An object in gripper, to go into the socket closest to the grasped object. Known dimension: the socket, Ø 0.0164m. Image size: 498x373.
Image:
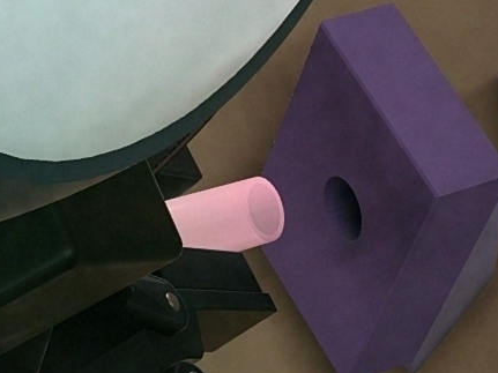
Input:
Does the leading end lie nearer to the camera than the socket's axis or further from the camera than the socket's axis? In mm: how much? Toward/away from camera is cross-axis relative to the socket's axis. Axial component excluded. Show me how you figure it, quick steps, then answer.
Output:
Leading end at x=263, y=209, socket at x=342, y=209
Gap along the axis ≈ 24.7 mm
Pushed straight in, it lands at x=352, y=182
Its miss has a component of 17.1 px nearer to the camera
Scale that way ≈ 2.08 px/mm
Offset = 17.1 / 2.08 = 8.2 mm
Answer: nearer, 8.2 mm
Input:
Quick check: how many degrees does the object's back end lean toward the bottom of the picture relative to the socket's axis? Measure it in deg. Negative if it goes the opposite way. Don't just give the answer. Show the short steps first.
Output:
Leading end at x=263, y=209
20 mm back along its center line: x=193, y=229
If it were straight, that would be at x=188, y=231
The difference has a component of 1.0 px toward the top of the picture
At about 4.42 px/mm, that's 1.0 / 4.42 = 0.2 mm
Its back end leans asin(0.2 / 20) = 1° that way, so its leading end points toward the bottom of the picture
Answer: -1
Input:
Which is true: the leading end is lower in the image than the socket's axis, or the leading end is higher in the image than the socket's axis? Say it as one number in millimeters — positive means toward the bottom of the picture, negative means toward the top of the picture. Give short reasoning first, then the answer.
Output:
Leading end at x=263, y=209, socket at x=342, y=209
Gap along the axis ≈ 24.7 mm
Pushed straight in, it lands at x=352, y=182
Its miss has a component of 22.7 px toward the top of the picture
Scale that way ≈ 4.19 px/mm
Offset = 22.7 / 4.19 = 5.4 mm
Answer: -5.4
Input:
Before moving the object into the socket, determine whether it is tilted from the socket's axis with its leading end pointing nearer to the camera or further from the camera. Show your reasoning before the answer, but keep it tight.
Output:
Leading end at x=263, y=209
20 mm back along its center line: x=193, y=229
If it were straight, that would be at x=188, y=231
The difference has a component of 4.5 px nearer to the camera
At about 1.91 px/mm, that's 4.5 / 1.91 = 2.4 mm
Its back end leans asin(2.4 / 20) = 7° that way, so its leading end points further from the camera
Answer: further
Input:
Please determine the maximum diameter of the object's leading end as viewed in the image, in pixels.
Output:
66 px
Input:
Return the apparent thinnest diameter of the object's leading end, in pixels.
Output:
37 px
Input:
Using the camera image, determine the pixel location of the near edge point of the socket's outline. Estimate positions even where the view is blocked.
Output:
x=358, y=204
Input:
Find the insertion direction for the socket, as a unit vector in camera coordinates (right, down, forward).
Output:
[0.84, -0.23, 0.50]
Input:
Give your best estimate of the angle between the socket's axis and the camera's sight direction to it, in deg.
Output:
60°
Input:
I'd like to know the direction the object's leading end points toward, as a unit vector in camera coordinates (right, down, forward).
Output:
[0.78, -0.20, 0.60]
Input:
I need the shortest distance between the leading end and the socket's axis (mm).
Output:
9.9 mm
